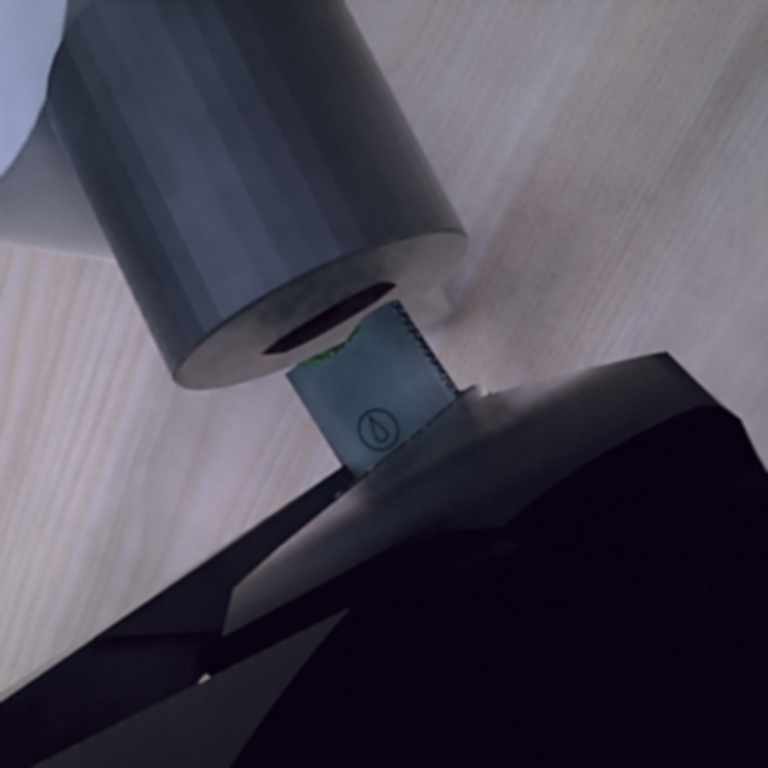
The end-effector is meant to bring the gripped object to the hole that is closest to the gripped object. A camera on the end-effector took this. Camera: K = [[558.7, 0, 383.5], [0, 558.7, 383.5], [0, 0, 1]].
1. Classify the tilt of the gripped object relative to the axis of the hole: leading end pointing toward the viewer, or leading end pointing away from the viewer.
Toward
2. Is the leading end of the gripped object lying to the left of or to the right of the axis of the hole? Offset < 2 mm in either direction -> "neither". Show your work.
Leading end at [342, 337], hole at [328, 320]
Gap along the axis ≈ 3.6 mm
Pushed straight in, it lands at [333, 319]
Its miss has a component of 3.9 px to the right
Scale that way ≈ 5.63 px/mm
Offset = 3.9 / 5.63 = 0.7 mm
Answer: neither
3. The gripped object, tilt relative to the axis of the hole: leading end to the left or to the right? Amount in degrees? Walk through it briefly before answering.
Leading end at [342, 337]
20 mm back along its center line: [402, 432]
If it were straight, that would be at [392, 438]
The difference has a component of 11.9 px to the right
At about 5.66 px/mm, that's 11.9 / 5.66 = 2.1 mm
Its tail end leans asin(2.1 / 20) = 6° that way, so its leading end points to the left
Answer: Left, 6 degrees
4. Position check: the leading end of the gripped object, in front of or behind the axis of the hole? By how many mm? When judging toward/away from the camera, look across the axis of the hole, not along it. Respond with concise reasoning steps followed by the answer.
Leading end at [342, 337], hole at [328, 320]
Gap along the axis ≈ 3.6 mm
Pushed straight in, it lands at [333, 319]
Its miss has a component of 1.3 px away from the viewer
Scale that way ≈ 1.24 px/mm
Offset = 1.3 / 1.24 = 1.0 mm
Answer: Behind, 1.0 mm
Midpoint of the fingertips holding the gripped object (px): [422, 456]
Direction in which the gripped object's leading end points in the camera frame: [-0.54, -0.84, 0.01]
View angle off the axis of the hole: 77 degrees
